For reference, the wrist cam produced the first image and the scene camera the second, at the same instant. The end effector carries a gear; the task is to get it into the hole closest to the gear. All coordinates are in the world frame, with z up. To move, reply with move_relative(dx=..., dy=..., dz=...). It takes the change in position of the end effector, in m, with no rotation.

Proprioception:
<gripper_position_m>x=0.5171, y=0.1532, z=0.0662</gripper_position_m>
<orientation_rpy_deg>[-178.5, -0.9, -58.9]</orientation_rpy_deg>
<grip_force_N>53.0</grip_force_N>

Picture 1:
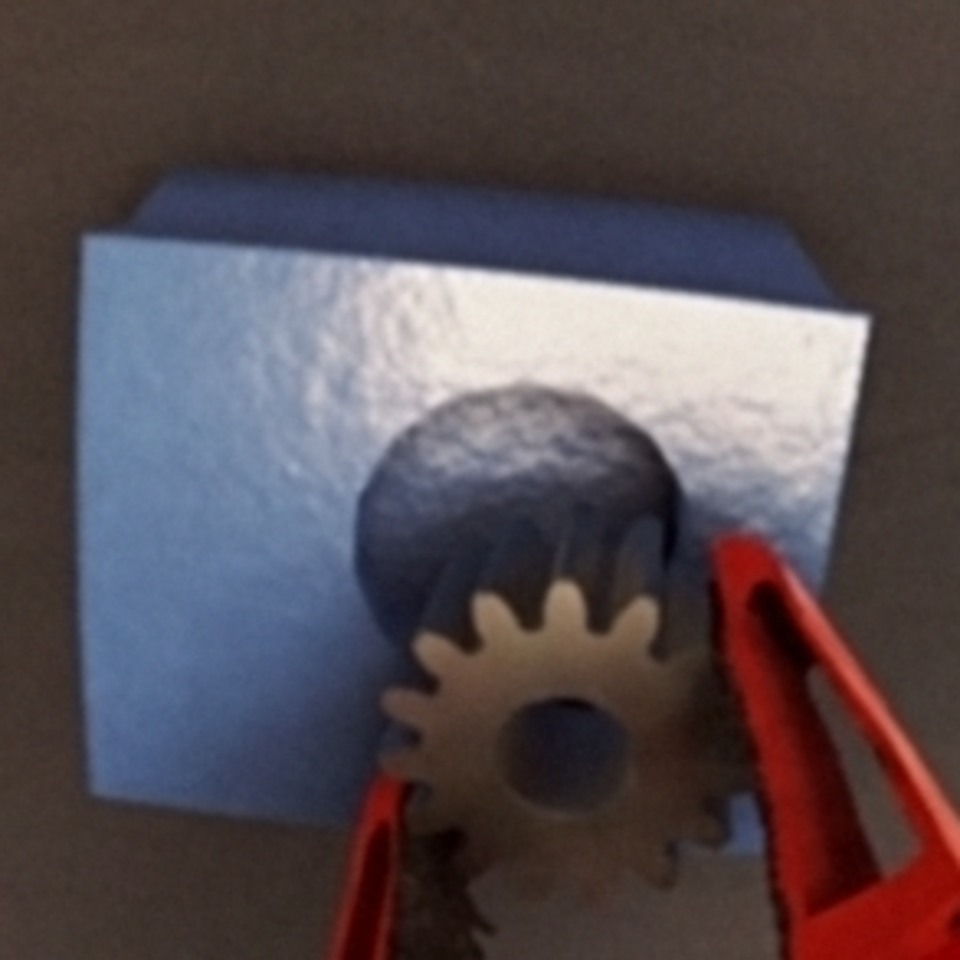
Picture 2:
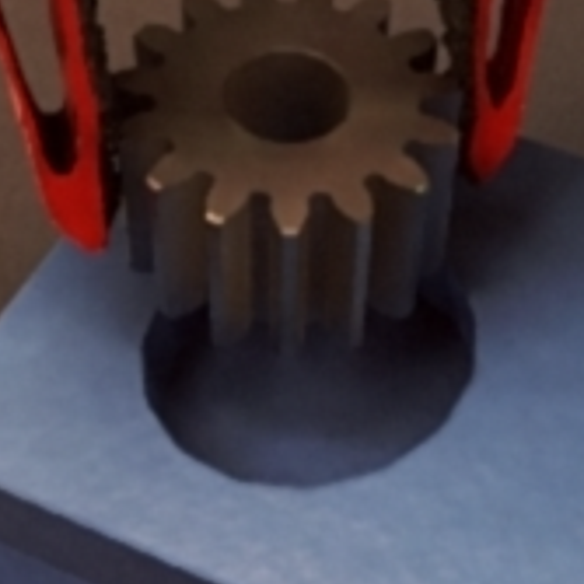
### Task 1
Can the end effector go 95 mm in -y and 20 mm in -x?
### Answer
move_relative(dx=-0.0200, dy=-0.0950, dz=0.0000)
